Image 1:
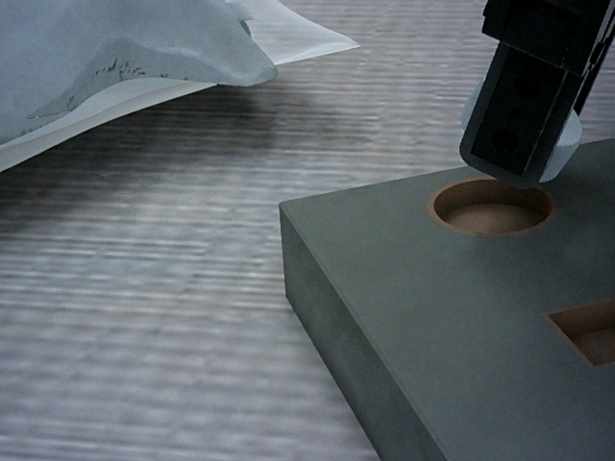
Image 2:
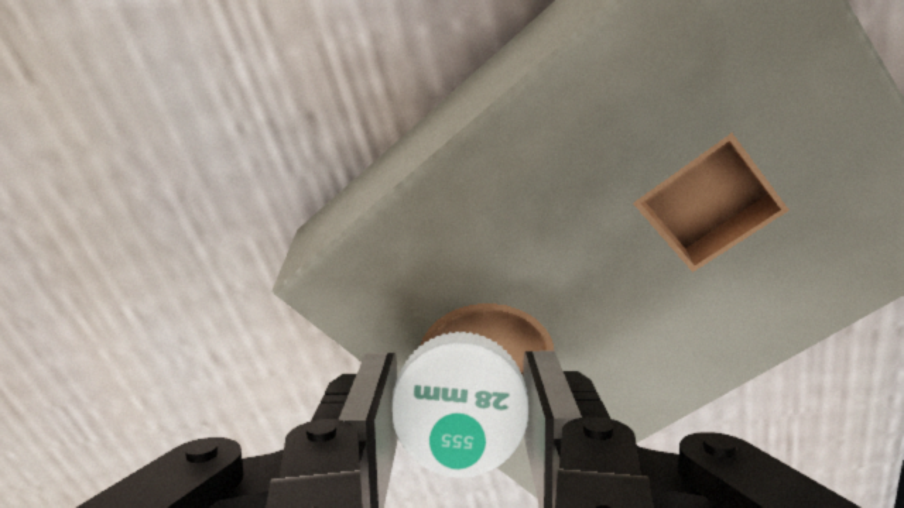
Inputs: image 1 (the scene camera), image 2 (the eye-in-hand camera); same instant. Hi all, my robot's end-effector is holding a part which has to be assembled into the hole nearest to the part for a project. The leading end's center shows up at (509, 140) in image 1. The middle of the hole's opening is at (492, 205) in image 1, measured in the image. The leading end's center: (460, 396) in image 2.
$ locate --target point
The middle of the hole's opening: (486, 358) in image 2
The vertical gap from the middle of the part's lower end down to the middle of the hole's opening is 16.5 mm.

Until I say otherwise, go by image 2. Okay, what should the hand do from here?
Swing the part's rear end 32 degrees away from the camera, pivoting on its leading end. Shift the part 6.7 mm right and 2.7 mm away from the camera. Then slide it straight in.
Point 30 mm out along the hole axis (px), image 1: (493, 102)
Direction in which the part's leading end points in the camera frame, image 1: [-0.44, 0.66, 0.61]
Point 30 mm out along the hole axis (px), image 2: (490, 447)
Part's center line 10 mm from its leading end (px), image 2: (460, 405)
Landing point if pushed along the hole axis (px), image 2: (460, 351)
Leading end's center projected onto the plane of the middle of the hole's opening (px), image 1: (508, 195)
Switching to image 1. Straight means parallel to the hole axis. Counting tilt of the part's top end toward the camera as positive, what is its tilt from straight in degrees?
10°
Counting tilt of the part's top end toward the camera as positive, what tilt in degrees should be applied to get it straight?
-10°
